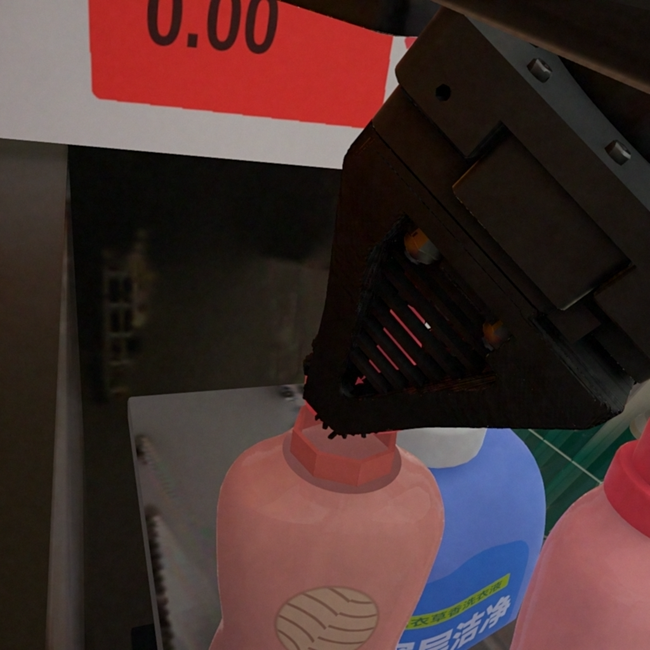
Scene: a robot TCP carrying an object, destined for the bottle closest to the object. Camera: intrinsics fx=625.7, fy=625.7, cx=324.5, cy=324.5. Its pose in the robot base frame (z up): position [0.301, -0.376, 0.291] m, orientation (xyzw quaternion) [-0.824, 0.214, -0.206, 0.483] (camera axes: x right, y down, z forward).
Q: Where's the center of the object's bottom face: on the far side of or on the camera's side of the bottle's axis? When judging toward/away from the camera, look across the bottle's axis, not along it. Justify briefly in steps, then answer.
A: Leading end at (366, 398), bottle at (346, 427)
Gap along the axis ≈ 4.8 mm
Pushed straight on, it lands at (363, 411)
Its miss has a component of 19.2 px away from the camera
Scale that way ≈ 1.99 px/mm
Offset = 19.2 / 1.99 = 9.6 mm
Final answer: Far side
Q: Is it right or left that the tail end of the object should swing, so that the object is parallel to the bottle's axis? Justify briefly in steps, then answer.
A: Leading end at (366, 398)
10 mm back along its center line: (369, 368)
If it were straight, that would be at (371, 369)
The difference has a component of 3.0 px left
At about 3.52 px/mm, that's 3.0 / 3.52 = 0.9 mm
Its tail end leans asin(0.9 / 10) = 5° that way, so its leading end points right
Final answer: Right
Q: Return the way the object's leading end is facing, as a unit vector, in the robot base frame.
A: [0.04, -0.08, -1.00]
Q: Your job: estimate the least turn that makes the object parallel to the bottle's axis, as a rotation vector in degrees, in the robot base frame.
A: [5, 2, 0]
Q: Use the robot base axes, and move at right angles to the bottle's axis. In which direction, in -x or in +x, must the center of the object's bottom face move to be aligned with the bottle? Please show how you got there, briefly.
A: Move right ≈ -4.0 mm, along [0.74, -0.68, 0.00]
Move away from the camera ≈ -9.7 mm, along [0.68, 0.74, 0.00]
x: -4.0 × 0.74 + -9.7 × 0.68 = -9.6 mm
Final answer: -x
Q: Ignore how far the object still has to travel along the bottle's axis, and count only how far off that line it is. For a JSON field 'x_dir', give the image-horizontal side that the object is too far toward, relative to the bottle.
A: right
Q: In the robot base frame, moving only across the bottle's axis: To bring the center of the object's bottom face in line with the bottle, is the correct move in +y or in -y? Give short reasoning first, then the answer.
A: Move right ≈ -4.0 mm, along [0.74, -0.68, 0.00]
Move away from the camera ≈ -9.7 mm, along [0.68, 0.74, 0.00]
y: -4.0 × -0.68 + -9.7 × 0.74 = -4.5 mm
Final answer: -y
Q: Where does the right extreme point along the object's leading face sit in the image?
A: (428, 405)
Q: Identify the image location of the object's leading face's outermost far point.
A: (371, 369)
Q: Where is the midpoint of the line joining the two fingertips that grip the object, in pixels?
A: (354, 386)
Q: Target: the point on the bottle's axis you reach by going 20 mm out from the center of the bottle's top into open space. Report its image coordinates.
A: (357, 367)
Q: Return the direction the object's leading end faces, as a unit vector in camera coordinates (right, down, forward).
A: [-0.05, 0.91, 0.41]
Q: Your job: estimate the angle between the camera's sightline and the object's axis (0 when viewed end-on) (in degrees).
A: 59 degrees
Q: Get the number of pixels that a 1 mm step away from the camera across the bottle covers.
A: 2.1
